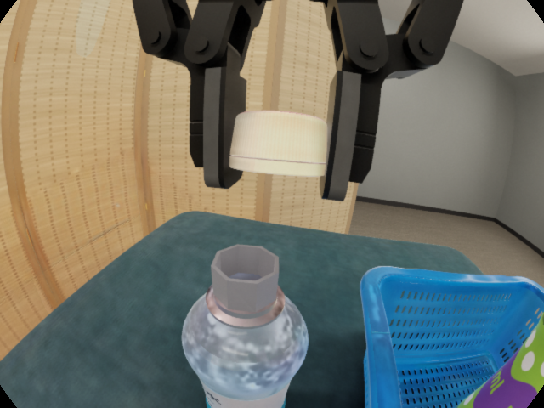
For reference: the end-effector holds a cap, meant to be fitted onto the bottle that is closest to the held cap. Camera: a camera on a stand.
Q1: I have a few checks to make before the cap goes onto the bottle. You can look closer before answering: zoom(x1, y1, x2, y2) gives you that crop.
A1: zoom(120, 60, 400, 340)
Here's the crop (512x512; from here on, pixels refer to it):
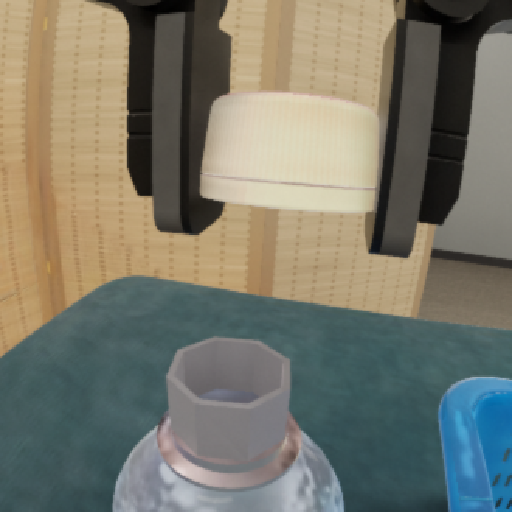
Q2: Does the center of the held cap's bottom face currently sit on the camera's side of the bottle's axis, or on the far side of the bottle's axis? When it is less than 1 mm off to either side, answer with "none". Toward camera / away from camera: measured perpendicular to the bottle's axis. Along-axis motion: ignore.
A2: far side
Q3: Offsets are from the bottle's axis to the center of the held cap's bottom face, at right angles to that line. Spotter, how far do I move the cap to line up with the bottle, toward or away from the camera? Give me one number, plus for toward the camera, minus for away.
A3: +4 mm
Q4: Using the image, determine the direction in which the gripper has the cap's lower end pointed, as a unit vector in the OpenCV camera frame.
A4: [-0.08, 0.97, 0.24]
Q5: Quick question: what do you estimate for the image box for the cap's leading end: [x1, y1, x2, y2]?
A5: [200, 191, 375, 213]
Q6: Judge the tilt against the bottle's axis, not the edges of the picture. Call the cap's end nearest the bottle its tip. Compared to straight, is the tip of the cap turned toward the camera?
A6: Yes
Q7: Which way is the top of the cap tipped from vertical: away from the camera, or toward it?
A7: away
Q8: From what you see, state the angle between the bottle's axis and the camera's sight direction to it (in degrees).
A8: 55°
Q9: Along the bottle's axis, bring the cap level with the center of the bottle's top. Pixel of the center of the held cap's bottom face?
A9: (273, 361)
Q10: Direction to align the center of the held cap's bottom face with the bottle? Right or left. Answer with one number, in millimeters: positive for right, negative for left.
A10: -9
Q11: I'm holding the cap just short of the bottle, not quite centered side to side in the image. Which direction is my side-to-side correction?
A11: Leftward.
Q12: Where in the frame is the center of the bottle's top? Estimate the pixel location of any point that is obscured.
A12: (230, 368)
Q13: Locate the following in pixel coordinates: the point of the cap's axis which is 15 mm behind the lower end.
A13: (294, 115)
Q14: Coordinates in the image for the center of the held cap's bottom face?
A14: (287, 199)
